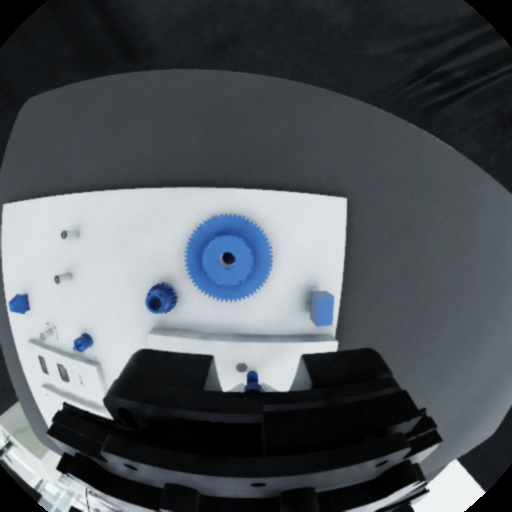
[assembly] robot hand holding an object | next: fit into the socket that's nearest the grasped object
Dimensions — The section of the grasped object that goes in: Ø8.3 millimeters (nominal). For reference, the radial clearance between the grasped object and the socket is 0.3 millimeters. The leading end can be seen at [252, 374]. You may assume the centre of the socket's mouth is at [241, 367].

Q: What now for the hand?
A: Tilt the object's back end 2° away from the camera, pivoting on its leading end. Move the object 8 mm left and 6 mm towards the camera. Then guide it straight in.
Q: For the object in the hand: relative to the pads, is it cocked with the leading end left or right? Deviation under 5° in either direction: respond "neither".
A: neither
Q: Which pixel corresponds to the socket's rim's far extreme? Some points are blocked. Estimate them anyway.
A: [241, 372]
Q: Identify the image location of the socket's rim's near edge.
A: [241, 362]
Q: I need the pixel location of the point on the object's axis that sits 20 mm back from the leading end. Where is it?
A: [252, 389]
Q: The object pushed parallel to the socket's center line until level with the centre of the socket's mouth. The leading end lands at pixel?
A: [252, 373]
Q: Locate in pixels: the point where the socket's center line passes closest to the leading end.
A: [241, 369]
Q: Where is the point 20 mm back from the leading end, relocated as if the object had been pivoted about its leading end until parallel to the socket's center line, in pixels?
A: [253, 390]
